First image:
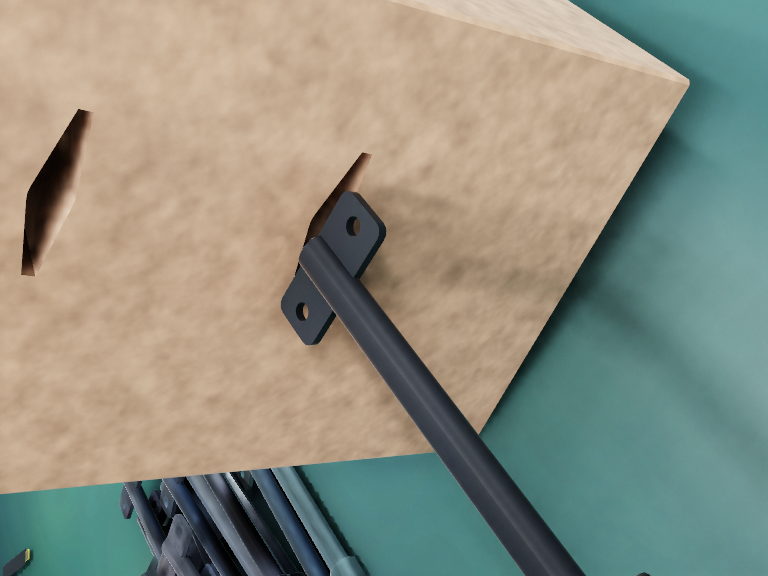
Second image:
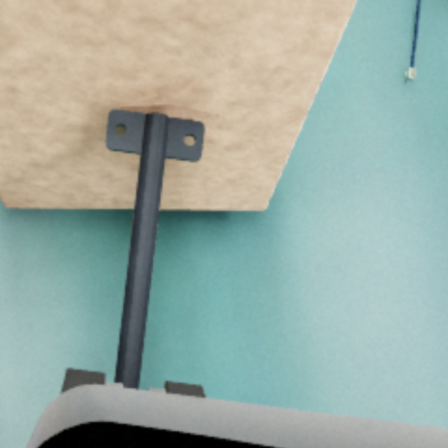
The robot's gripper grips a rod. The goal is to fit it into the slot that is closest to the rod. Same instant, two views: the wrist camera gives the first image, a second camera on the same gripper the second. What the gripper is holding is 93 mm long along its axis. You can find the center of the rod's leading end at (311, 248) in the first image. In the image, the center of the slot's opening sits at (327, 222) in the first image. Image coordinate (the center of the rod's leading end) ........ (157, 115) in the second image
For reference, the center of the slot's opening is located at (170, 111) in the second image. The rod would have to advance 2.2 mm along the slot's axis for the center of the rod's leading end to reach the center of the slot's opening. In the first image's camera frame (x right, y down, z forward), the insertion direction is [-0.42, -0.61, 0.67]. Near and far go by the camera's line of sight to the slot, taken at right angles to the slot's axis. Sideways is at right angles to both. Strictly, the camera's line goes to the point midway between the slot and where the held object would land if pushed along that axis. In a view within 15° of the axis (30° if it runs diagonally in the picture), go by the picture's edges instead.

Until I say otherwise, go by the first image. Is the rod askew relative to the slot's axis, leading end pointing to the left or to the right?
Left

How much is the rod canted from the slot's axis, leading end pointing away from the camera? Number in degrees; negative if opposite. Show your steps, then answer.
Leading end at (311, 248)
30 mm back along its center line: (465, 455)
If it were straight, that would be at (433, 443)
The difference has a component of 35.5 px further from the camera
At about 5.51 px/mm, that's 35.5 / 5.51 = 6.4 mm
Its tail end leans asin(6.4 / 30) = 12° that way, so its leading end points nearer to the camera
=> -12

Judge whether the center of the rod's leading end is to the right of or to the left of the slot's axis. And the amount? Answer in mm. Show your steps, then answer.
Leading end at (311, 248), slot at (327, 222)
Gap along the axis ≈ 2.2 mm
Pushed straight in, it lands at (305, 238)
Its miss has a component of 27.0 px to the left
Scale that way ≈ 8.62 px/mm
Offset = 27.0 / 8.62 = 3.1 mm
=> 3.1 mm left
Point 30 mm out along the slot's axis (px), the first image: (450, 406)
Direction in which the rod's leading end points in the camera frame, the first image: [-0.54, -0.69, 0.49]
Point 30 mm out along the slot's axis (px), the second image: (169, 262)
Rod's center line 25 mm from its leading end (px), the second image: (142, 248)
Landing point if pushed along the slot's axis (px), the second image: (157, 105)

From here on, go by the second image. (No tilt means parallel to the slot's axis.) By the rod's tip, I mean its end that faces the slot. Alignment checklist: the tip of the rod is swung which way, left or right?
right

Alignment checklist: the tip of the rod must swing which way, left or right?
left

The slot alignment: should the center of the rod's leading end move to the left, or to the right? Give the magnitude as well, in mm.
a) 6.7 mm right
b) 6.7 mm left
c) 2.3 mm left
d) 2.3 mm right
d

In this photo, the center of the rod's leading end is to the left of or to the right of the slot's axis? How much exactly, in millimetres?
2.3 mm left

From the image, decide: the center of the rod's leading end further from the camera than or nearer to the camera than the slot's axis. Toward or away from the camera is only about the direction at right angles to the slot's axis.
Nearer

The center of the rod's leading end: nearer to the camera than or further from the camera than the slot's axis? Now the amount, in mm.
2.1 mm nearer
